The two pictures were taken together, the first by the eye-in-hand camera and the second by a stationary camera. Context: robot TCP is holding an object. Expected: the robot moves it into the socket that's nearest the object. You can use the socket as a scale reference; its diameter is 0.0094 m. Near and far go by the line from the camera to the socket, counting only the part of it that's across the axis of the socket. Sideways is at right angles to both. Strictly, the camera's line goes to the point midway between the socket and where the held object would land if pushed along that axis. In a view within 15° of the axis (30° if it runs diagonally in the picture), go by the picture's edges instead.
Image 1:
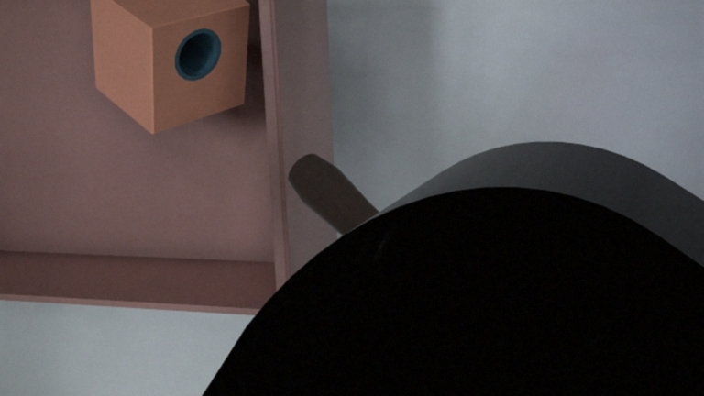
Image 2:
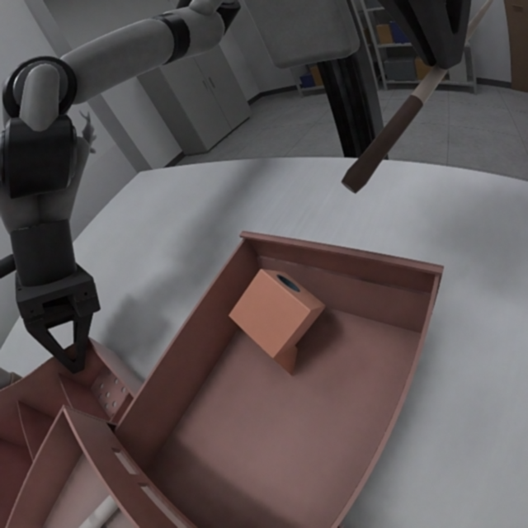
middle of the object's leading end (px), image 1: (304, 170)
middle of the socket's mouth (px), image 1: (198, 55)
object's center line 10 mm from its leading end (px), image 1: (341, 205)
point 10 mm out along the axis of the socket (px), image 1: (228, 75)
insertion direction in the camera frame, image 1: [-0.69, -0.50, 0.53]
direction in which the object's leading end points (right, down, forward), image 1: [-0.64, -0.59, 0.50]
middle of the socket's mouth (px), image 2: (288, 283)
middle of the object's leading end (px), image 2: (348, 187)
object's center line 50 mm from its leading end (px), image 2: (421, 94)
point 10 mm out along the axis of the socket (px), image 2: (303, 262)
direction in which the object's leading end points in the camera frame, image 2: [-0.60, 0.75, 0.28]
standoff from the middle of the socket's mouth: 42.1 mm
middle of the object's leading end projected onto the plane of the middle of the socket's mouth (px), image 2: (281, 283)
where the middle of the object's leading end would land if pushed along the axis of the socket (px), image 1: (164, 66)
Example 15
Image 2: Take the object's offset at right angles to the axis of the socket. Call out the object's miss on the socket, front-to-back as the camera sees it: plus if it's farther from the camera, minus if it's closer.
-7.8 mm
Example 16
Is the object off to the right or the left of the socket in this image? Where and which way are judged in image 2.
The left
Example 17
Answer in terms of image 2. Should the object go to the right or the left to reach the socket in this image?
The right
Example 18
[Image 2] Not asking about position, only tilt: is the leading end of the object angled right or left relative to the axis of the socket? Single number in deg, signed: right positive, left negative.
-4.4
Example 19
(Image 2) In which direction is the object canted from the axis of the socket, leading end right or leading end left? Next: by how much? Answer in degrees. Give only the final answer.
left, 4.4°
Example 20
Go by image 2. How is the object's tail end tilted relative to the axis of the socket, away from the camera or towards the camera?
towards
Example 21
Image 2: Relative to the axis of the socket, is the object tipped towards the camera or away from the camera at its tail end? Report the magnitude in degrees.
towards, 4.2°
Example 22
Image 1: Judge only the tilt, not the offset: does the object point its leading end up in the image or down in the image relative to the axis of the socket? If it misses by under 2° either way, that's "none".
up
